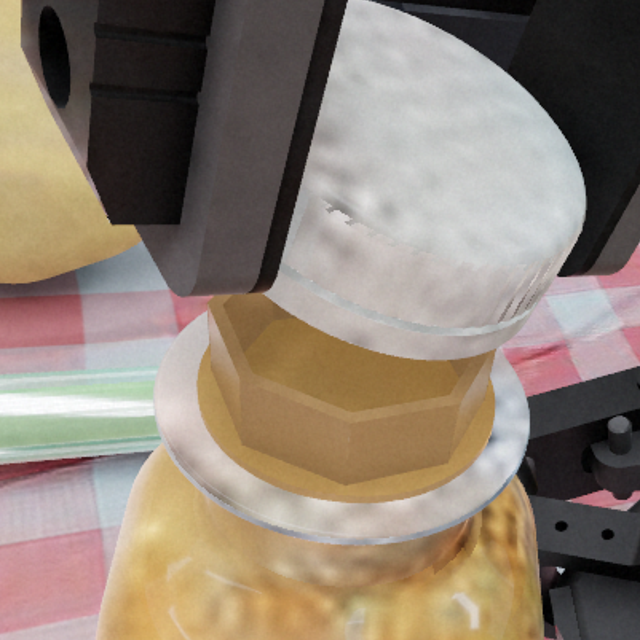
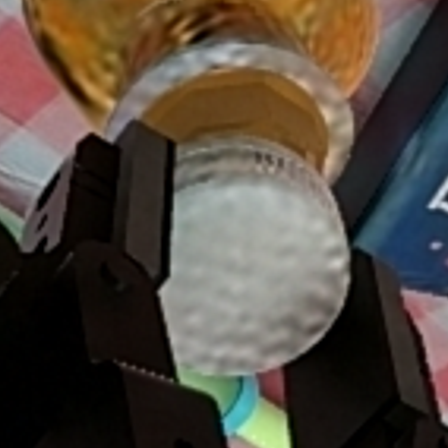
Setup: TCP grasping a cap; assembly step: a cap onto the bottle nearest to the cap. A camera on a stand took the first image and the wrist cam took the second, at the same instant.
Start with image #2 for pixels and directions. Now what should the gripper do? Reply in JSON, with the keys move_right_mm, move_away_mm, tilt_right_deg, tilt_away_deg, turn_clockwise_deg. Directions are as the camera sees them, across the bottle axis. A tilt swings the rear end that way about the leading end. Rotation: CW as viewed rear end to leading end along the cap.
{"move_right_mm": 3.2, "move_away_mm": 0.2, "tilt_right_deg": 1, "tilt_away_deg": 15, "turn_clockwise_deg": 0}
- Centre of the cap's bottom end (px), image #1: [377, 225]
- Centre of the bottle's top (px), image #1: [357, 321]
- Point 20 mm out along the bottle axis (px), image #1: [370, 151]
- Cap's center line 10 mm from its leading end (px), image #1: [411, 145]
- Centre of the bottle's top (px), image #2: [237, 190]
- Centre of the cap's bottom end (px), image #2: [226, 237]
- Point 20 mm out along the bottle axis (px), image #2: [254, 279]
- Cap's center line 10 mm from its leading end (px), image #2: [230, 270]
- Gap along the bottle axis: 0.0103 m
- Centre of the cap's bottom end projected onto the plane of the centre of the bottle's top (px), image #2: [218, 193]
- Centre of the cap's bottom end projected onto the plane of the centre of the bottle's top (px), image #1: [370, 305]
